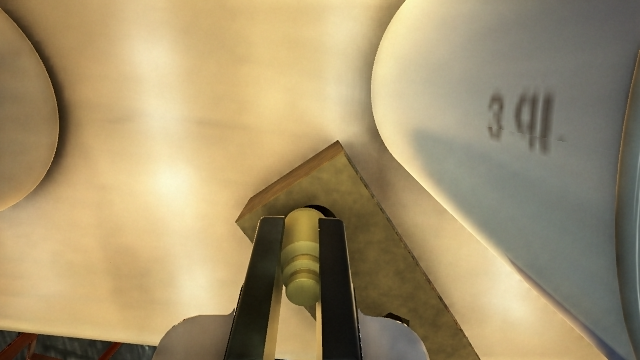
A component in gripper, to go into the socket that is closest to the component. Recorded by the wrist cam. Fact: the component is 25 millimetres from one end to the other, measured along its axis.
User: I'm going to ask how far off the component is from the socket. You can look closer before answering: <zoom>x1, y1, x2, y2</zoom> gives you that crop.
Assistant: <zoom>240, 140, 400, 300</zoom>
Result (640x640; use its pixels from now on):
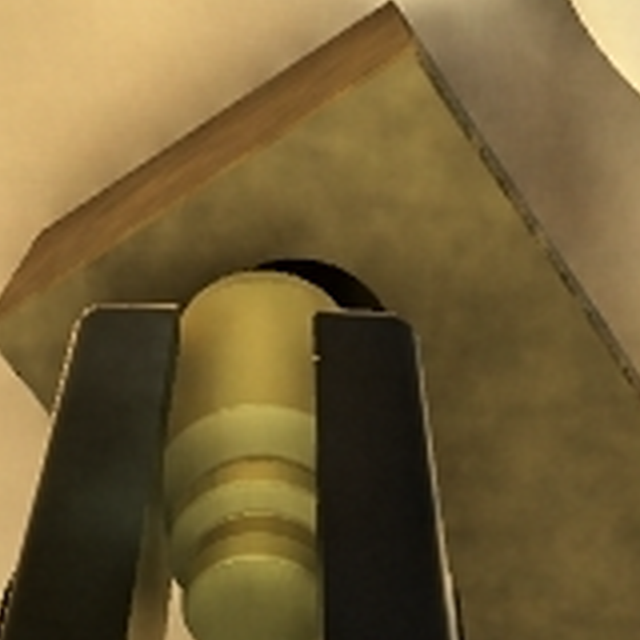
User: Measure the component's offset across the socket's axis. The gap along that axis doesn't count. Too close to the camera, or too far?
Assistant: Too close.
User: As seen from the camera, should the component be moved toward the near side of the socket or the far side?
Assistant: far
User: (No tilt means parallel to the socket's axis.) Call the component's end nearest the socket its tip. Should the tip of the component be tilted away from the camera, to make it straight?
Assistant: Yes
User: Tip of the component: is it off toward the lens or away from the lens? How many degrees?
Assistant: Toward the lens, 10°
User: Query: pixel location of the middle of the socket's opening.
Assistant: [297, 354]
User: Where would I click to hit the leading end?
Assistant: [264, 343]
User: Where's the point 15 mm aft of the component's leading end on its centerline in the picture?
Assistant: [257, 483]
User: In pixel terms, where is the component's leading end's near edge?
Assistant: [267, 265]
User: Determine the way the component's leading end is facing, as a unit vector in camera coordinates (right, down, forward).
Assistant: [-0.01, -0.45, 0.89]
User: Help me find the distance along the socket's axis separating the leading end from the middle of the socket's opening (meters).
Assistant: 0.0031
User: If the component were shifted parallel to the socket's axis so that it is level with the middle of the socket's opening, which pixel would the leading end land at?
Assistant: [265, 326]
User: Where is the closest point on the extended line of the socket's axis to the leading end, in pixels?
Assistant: [297, 372]
